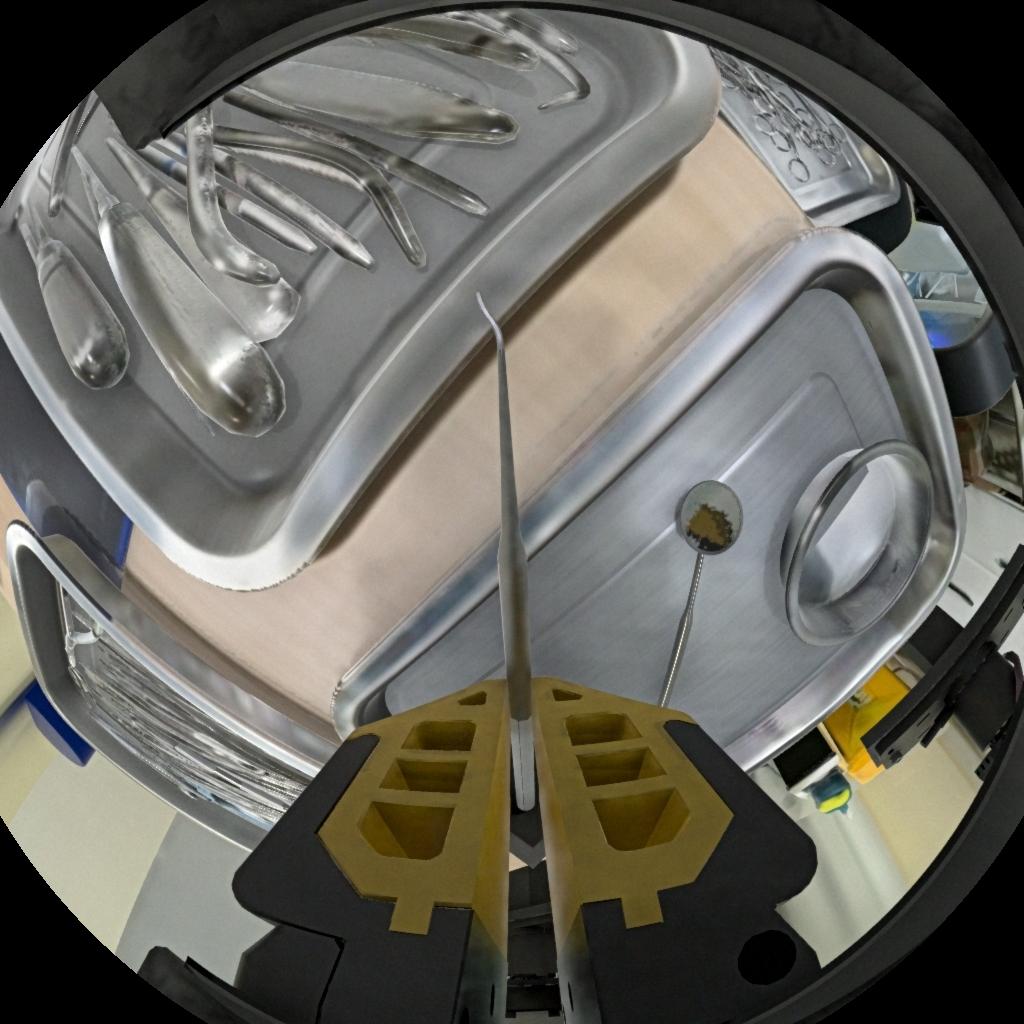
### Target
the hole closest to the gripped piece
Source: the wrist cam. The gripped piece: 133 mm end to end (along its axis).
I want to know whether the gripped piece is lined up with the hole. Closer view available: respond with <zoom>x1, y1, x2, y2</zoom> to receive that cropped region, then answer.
<zoom>480, 750, 580, 850</zoom>
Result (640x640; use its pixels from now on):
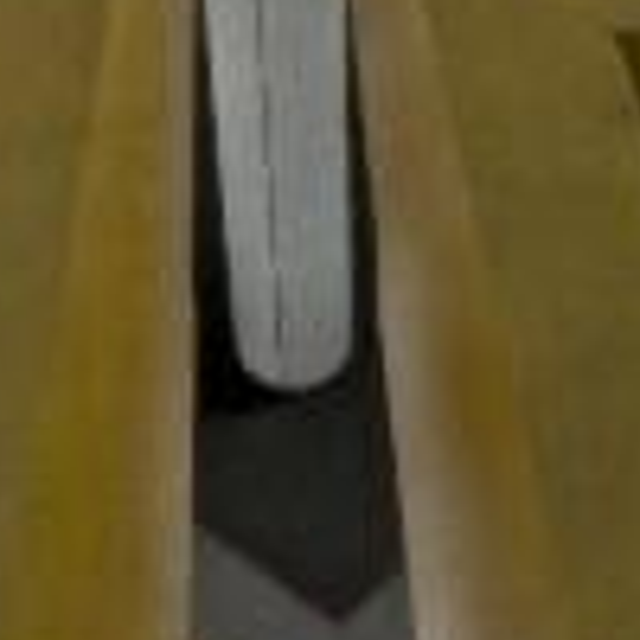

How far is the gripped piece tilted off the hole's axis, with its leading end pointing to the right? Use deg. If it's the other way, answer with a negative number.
1

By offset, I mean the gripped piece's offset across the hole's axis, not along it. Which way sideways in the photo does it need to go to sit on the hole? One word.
left

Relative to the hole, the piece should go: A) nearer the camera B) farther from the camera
B

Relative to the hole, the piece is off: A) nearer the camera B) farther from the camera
A
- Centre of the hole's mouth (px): [229, 325]
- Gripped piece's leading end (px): [294, 346]
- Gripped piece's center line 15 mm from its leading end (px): [286, 204]
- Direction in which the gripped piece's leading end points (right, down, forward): [0.05, 0.92, 0.38]
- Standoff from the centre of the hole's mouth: 0 mm
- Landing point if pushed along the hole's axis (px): [294, 351]
